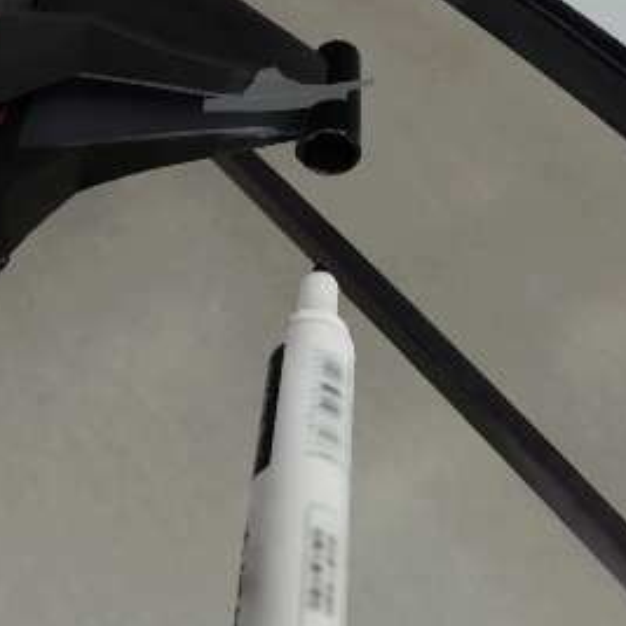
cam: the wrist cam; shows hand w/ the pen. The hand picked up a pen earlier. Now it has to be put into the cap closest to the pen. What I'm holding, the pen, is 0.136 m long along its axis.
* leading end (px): (321, 263)
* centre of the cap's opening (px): (329, 153)
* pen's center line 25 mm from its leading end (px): (313, 343)
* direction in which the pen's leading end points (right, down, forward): [-0.02, -0.74, 0.67]
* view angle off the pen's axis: 35 deg
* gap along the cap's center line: 31.1 mm
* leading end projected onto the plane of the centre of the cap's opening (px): (329, 158)
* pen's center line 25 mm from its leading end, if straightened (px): (315, 366)
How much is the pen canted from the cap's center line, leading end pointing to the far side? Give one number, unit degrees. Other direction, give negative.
14
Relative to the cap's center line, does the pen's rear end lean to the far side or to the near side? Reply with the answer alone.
near side
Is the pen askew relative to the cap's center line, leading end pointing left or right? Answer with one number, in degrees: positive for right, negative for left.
1
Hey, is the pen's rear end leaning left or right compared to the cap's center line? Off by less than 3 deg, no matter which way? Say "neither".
neither
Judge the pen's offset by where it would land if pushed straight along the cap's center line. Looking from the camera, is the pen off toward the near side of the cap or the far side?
Far side
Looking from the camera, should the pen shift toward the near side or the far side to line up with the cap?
Near side
